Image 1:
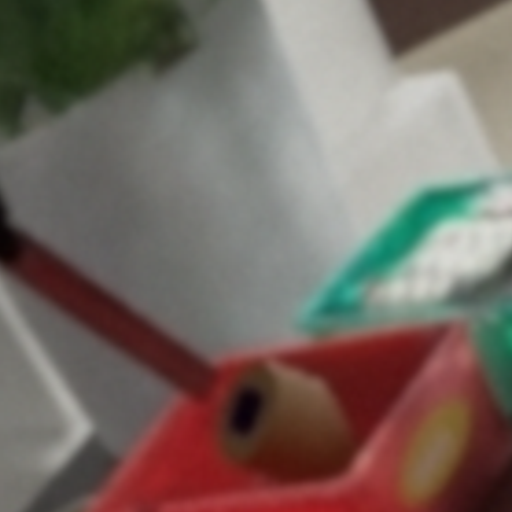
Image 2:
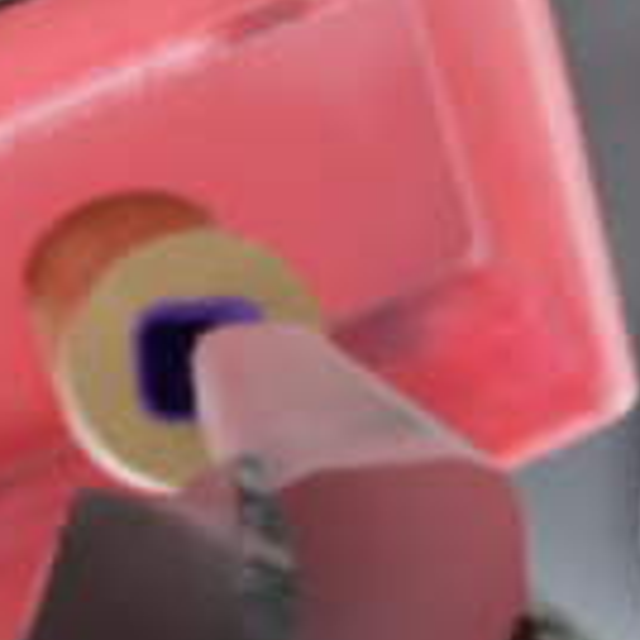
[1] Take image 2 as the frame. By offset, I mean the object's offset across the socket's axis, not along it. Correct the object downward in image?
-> No
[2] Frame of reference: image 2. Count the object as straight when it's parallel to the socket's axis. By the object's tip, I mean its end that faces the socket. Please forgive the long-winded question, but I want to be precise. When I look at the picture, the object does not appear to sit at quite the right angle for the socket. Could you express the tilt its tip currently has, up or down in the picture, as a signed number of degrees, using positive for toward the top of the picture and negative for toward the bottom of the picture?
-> +10°
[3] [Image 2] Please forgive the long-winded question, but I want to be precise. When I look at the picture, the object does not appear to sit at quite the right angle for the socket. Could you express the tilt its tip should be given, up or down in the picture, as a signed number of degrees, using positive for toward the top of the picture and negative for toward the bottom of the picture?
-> -10°
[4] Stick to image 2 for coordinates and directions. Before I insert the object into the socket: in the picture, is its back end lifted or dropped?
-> Dropped
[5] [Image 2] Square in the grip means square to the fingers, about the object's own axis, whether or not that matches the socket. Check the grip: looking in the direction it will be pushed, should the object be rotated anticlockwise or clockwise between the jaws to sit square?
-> It should be rotated clockwise between the jaws.
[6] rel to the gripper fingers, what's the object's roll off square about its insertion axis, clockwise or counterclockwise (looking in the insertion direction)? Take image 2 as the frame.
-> counterclockwise
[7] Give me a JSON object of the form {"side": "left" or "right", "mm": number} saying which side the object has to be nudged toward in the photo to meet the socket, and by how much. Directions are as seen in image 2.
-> {"side": "left", "mm": 4.1}
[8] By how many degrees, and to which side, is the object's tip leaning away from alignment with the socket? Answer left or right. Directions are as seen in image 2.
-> 7 degrees, right
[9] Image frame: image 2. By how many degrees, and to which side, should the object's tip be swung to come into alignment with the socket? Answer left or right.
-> 7 degrees, left
